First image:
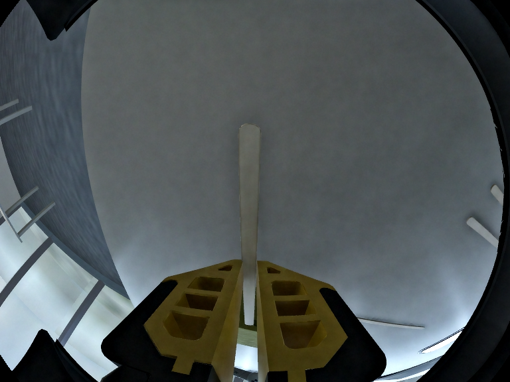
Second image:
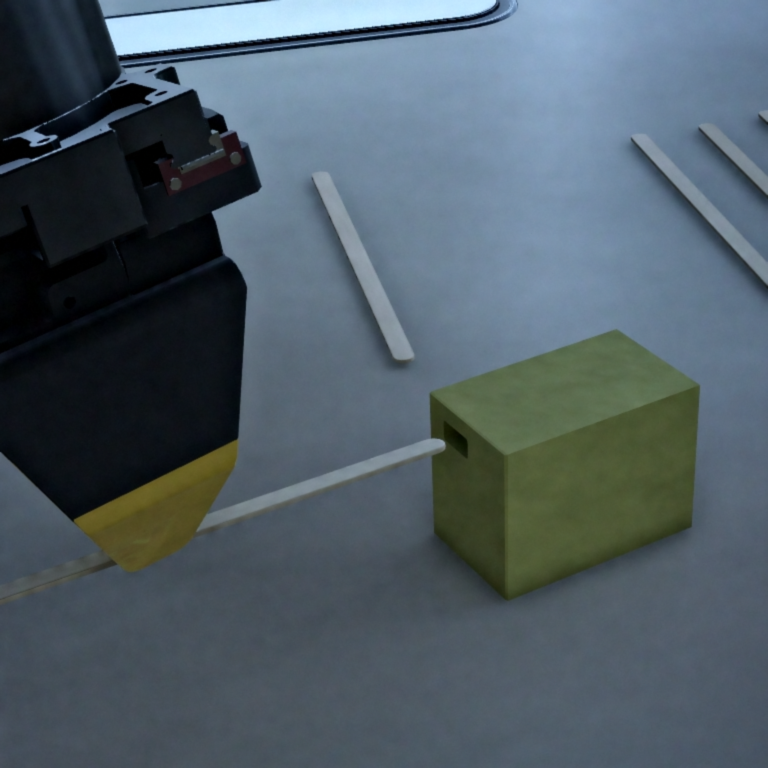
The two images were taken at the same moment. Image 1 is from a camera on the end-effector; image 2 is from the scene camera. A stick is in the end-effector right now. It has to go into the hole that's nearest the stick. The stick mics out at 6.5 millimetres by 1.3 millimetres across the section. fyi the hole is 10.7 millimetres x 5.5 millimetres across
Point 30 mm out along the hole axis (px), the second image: (343, 478)
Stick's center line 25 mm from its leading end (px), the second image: (347, 475)
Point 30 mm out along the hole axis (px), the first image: (259, 308)
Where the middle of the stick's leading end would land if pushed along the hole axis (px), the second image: (469, 433)
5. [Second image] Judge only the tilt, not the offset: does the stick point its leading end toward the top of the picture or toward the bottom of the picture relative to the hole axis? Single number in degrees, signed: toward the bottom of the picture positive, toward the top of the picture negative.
0
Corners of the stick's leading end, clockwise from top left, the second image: (436, 436), (448, 443), (449, 449), (437, 441)
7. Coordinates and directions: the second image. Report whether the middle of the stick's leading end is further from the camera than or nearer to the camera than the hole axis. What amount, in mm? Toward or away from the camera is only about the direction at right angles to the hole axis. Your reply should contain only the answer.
7.9 mm nearer
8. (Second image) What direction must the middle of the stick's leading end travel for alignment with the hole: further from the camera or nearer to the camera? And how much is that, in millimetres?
7.9 mm further
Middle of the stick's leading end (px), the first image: (249, 324)
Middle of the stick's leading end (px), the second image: (443, 442)
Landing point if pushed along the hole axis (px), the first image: (249, 327)
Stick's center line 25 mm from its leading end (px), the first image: (249, 312)
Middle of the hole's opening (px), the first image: (258, 323)
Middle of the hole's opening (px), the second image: (455, 439)
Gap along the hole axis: 7.1 mm
